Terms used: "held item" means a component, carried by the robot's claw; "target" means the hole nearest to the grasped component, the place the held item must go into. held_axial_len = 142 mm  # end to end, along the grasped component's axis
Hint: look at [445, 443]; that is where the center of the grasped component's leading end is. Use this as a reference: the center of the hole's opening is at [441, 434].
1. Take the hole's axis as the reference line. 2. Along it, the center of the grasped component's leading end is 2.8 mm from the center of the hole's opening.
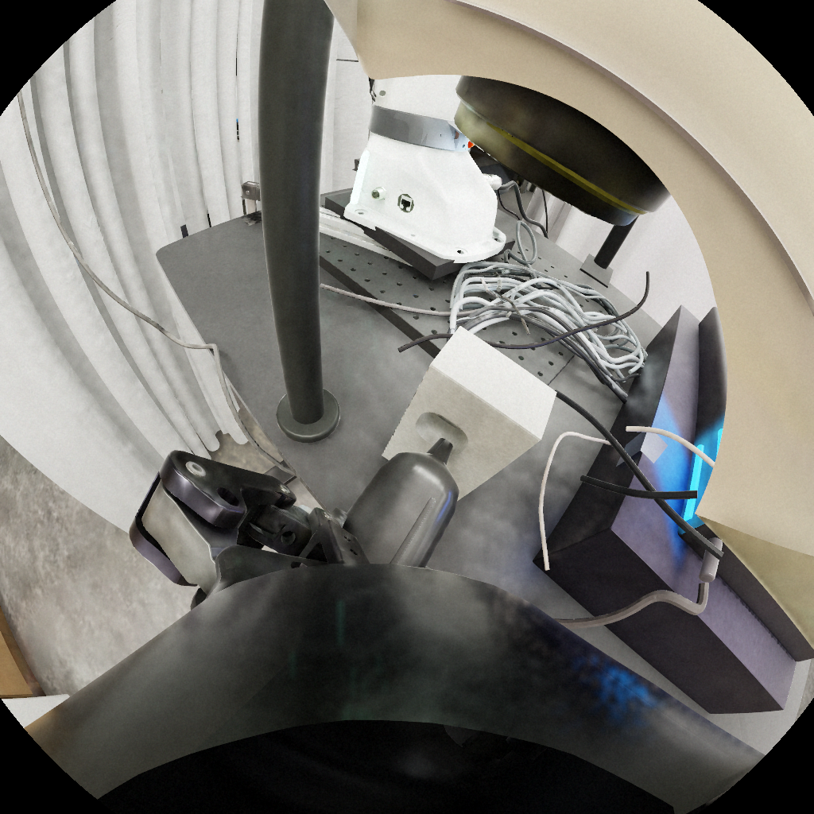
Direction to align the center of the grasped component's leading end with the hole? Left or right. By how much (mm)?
5.0 mm left
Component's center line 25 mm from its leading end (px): [424, 477]
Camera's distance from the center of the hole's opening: 20.1 cm
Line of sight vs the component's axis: 58°
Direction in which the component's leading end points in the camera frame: [0.50, -0.67, 0.55]
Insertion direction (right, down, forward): [0.49, -0.66, 0.57]
